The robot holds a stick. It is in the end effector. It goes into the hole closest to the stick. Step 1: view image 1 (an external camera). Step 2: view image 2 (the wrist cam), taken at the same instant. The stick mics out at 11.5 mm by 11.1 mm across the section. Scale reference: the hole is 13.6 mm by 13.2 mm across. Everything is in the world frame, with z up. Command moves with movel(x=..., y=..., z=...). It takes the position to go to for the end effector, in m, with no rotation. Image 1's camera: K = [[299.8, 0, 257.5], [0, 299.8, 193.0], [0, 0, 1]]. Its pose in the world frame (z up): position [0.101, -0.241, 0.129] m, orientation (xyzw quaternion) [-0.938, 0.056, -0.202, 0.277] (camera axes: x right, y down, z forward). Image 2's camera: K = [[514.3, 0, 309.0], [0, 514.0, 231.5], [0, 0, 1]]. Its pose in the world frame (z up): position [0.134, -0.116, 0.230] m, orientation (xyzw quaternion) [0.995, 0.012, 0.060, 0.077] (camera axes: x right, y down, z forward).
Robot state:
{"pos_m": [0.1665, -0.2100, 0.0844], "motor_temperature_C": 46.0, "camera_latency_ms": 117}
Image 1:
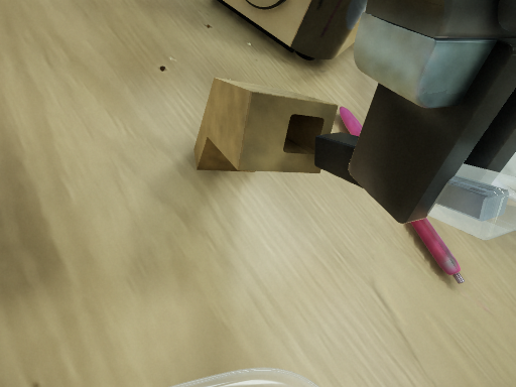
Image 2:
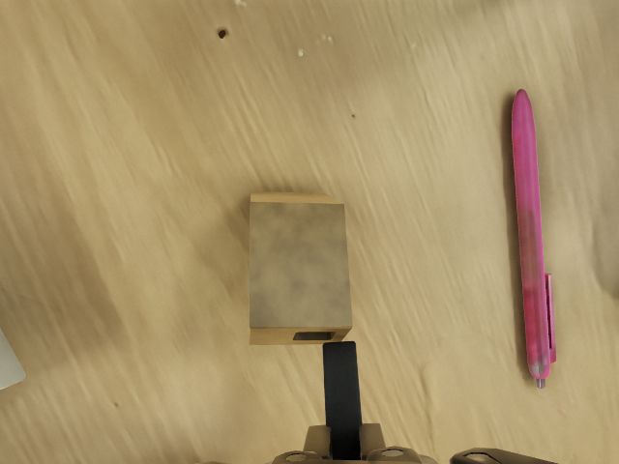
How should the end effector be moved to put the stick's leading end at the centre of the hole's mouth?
movel(x=0.1573, y=-0.2060, z=0.0860)
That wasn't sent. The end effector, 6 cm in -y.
movel(x=0.1665, y=-0.2700, z=0.0844)
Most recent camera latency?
117 ms
